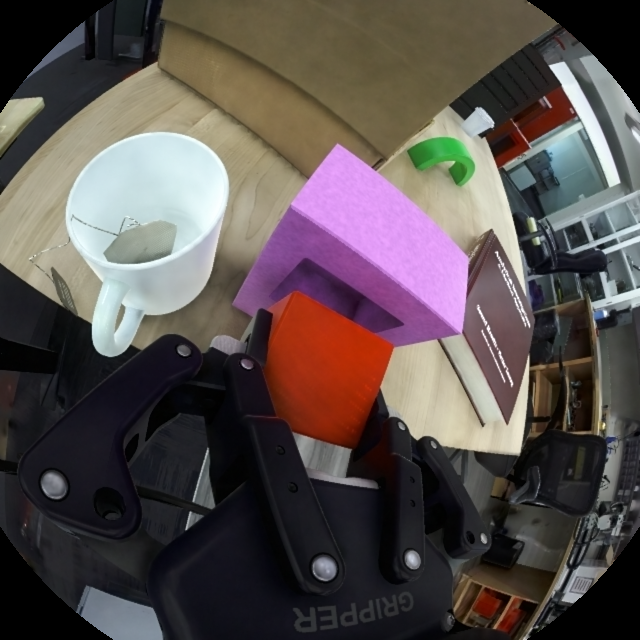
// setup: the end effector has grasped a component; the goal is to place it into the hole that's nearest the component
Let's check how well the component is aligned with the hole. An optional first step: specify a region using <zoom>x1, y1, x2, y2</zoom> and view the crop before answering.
<zoom>210, 170, 480, 440</zoom>
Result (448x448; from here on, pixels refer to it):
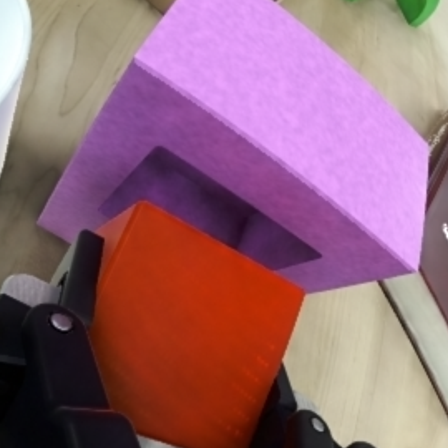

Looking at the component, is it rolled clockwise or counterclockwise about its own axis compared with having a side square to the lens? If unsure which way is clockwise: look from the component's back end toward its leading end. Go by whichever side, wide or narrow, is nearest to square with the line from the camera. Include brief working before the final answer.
Across its leading end, its midline runs from [114, 215] to [256, 290]
Square to the camera, that would run from [111, 223] to [269, 287]
So it's rolled about 21° clockwise
Answer: Clockwise

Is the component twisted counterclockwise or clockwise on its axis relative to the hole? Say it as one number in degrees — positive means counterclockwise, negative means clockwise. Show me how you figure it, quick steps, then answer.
Across its leading end, its midline runs from [114, 215] to [256, 290]
Matched to the hole, that would run from [114, 215] to [256, 290]
So it's rolled about 0°
Answer: 0

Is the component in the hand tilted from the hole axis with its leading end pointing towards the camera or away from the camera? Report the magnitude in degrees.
7° towards

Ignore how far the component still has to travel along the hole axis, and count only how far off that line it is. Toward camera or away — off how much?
2.6 mm away from the camera.
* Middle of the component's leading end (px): [190, 255]
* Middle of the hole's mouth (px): [198, 230]
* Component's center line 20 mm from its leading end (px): [164, 317]
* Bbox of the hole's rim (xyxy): [95, 143, 325, 284]
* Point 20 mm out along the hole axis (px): [173, 289]
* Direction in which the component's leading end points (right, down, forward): [0.37, -0.89, 0.27]
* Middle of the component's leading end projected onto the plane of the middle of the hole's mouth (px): [198, 234]
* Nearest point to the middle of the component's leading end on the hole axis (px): [189, 251]
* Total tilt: 7°
